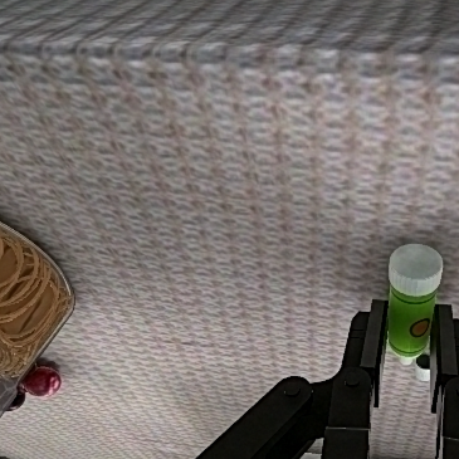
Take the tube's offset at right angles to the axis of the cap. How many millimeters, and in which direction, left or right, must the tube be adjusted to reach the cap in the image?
9 mm, right
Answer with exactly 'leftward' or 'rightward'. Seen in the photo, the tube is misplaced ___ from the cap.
leftward
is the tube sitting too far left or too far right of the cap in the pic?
too far left
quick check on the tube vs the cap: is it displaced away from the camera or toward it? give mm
toward the camera, 5 mm
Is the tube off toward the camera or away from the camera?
toward the camera
